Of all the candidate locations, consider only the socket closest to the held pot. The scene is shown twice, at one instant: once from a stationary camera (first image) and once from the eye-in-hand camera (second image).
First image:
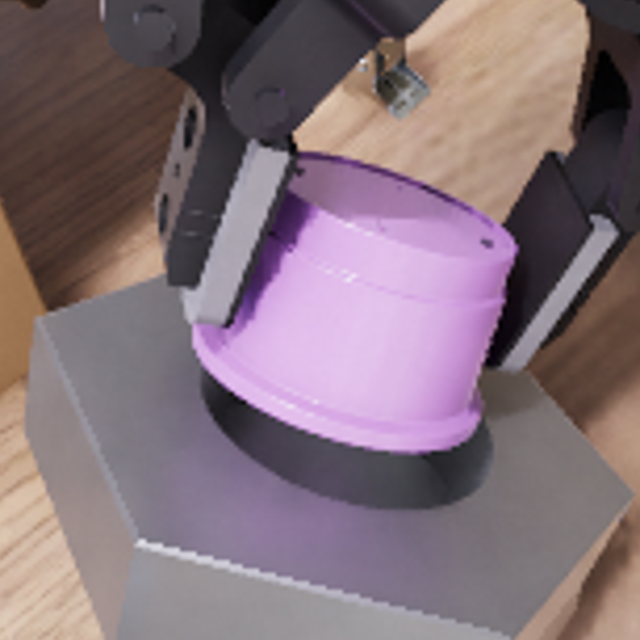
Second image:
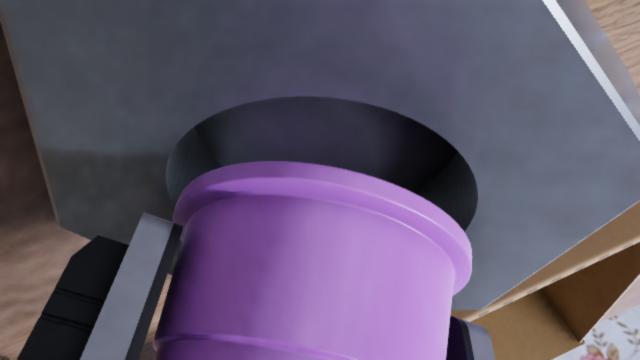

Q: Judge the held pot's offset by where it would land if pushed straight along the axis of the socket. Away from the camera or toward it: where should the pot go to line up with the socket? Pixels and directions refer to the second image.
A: Toward it
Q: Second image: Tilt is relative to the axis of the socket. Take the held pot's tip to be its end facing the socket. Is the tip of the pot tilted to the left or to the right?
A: The tip is tilted to the right.
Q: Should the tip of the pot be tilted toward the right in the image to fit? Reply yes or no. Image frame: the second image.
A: no
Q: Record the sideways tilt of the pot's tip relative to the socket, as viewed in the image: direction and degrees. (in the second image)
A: Right, 5.5°
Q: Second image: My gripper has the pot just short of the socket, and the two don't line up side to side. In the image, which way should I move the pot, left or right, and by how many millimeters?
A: Left, 0.9 mm
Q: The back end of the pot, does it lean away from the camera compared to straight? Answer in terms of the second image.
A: Yes
